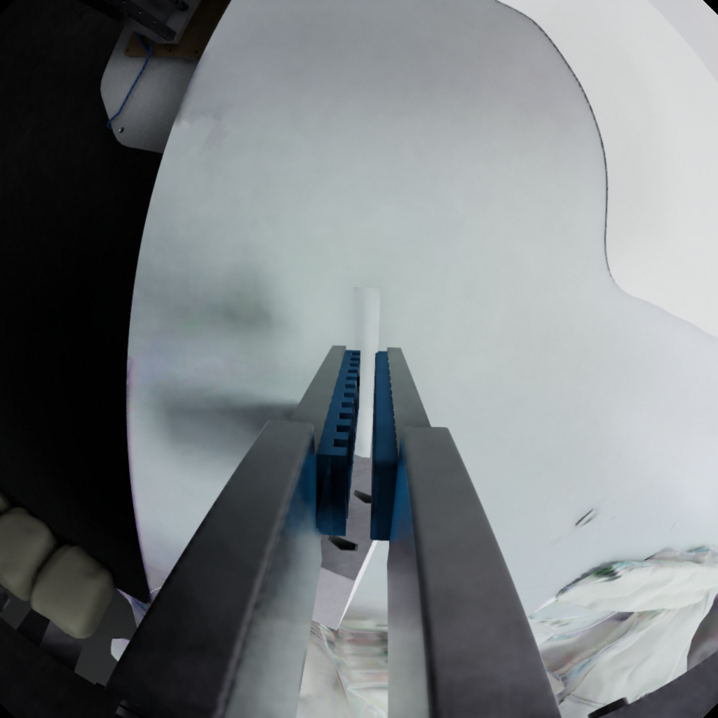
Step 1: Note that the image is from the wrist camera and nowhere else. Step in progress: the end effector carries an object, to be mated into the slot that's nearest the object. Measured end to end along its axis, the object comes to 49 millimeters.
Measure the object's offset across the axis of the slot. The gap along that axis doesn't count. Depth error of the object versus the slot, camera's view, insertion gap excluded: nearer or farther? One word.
farther
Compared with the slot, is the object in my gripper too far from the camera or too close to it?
It's too far from the camera.
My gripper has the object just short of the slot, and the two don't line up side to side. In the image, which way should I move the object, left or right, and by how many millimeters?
Right, 4.4 mm
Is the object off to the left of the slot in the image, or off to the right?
It's off to the left.
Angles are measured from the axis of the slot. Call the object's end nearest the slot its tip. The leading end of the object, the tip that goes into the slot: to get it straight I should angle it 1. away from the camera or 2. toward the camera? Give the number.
1
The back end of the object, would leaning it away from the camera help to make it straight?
No
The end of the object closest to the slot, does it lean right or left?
It leans right.
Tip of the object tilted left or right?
Right
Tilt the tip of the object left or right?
Left
